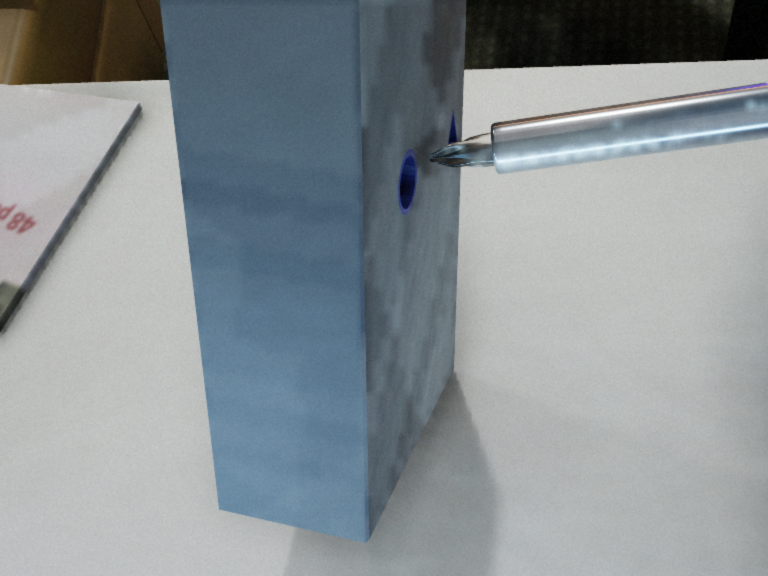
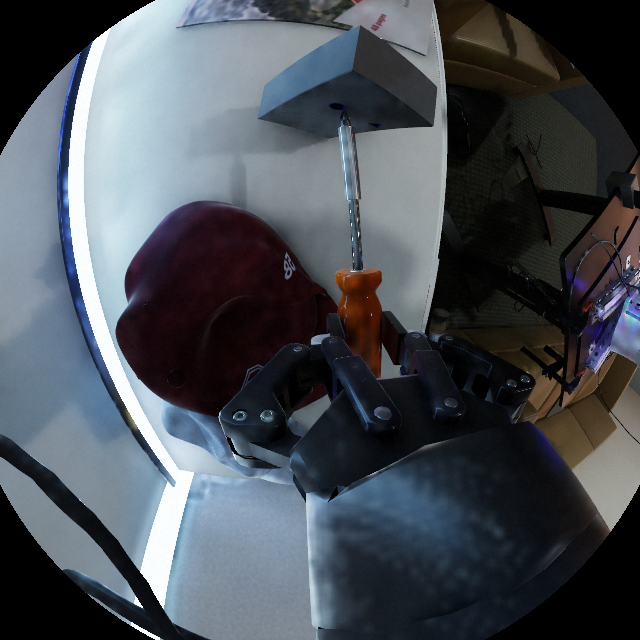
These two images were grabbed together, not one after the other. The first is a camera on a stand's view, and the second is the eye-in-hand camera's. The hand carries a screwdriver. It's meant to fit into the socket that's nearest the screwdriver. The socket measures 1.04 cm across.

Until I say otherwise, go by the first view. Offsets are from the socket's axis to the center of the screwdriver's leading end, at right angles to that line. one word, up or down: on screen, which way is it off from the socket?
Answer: up

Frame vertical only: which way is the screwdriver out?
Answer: Toward the top

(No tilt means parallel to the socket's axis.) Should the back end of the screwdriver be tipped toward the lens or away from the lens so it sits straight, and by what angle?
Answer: Toward the lens, 5.4°

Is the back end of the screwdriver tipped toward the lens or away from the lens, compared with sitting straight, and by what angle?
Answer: Away from the lens, 5.4°

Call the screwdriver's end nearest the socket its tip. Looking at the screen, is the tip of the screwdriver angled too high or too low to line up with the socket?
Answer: Too low

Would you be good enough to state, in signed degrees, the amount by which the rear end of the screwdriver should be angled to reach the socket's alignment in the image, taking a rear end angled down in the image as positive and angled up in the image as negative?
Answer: +12.8°

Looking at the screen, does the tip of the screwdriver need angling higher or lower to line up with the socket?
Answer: Higher
